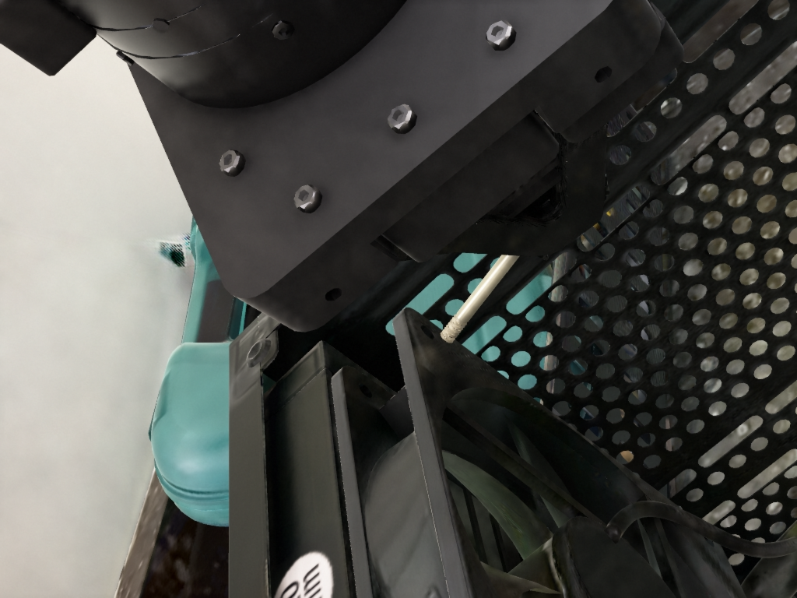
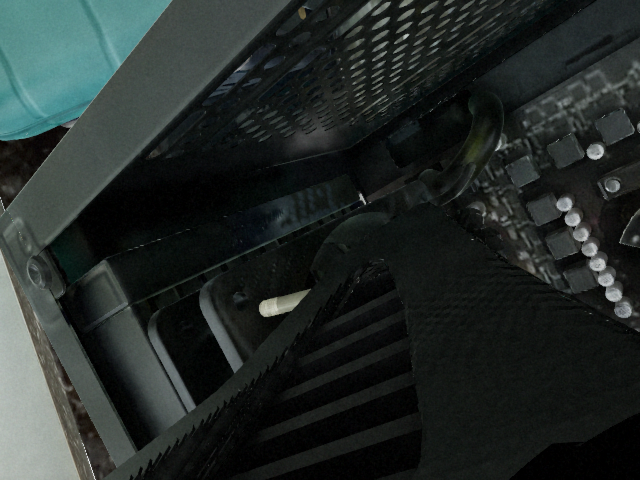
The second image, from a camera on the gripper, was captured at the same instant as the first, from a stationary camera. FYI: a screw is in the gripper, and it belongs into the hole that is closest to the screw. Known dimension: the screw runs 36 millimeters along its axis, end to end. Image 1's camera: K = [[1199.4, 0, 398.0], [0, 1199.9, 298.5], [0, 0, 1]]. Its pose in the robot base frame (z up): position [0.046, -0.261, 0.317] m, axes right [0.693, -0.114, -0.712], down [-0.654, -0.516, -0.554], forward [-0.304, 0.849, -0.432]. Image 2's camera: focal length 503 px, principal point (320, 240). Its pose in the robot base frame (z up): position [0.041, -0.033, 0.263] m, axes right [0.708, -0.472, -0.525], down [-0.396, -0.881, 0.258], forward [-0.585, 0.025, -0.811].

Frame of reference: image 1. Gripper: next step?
Swing the screw's rear end 8.5 deg toward the bottom of the picture and 11.8 deg further from the camera, pivoting on its leading end. Move the screw 3.9 mm toward the top of the picture and 2.0 mm further from the camera. Then guide it straight in.
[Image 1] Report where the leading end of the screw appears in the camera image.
(445, 338)
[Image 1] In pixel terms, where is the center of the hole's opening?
(427, 332)
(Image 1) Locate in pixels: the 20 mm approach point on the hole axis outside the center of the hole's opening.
(490, 274)
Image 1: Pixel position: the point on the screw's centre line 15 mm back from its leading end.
(482, 291)
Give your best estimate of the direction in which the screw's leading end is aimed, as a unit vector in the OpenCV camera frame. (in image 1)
[-0.52, 0.71, 0.48]
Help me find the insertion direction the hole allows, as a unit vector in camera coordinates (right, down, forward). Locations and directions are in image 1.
[-0.69, 0.65, 0.30]
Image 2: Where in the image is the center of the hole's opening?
(241, 301)
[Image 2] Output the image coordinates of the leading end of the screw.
(264, 308)
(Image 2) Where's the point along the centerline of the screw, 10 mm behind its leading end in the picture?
(292, 302)
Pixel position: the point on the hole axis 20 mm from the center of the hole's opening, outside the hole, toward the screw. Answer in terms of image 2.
(307, 266)
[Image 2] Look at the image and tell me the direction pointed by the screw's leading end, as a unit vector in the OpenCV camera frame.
[-0.61, 0.23, 0.75]
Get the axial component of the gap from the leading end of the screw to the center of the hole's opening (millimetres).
2.8 mm
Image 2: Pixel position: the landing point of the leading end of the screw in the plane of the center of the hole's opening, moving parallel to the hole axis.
(256, 313)
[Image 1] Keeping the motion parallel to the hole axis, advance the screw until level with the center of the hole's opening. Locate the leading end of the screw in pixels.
(436, 346)
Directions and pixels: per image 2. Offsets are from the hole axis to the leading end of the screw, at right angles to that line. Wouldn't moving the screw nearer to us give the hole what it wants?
Yes
